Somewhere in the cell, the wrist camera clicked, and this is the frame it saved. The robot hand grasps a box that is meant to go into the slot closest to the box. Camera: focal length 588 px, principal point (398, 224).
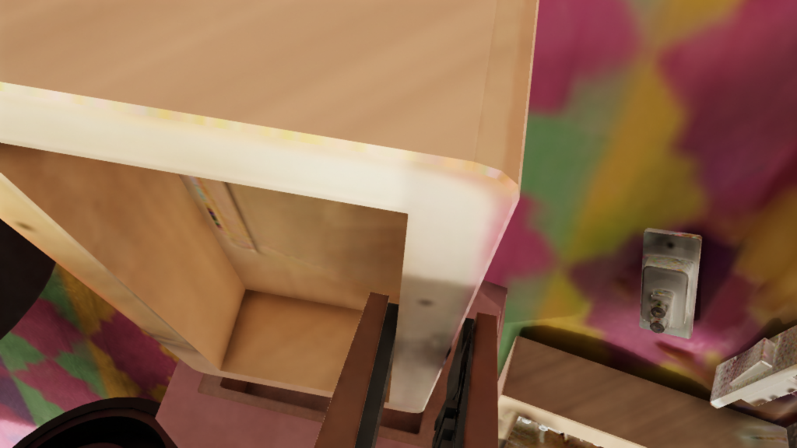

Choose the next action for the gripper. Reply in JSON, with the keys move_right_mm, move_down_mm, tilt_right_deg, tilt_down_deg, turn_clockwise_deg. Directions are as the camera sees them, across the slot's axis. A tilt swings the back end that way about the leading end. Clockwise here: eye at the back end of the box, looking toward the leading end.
{"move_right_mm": -4.1, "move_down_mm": -2.3, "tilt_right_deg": -9, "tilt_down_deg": -2, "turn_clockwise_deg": 4}
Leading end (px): (319, 344)
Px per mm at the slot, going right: 2.3
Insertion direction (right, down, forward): [0.12, 0.47, 0.88]
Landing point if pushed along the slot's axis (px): (338, 367)
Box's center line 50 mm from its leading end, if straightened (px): (279, 295)
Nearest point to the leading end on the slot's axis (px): (309, 338)
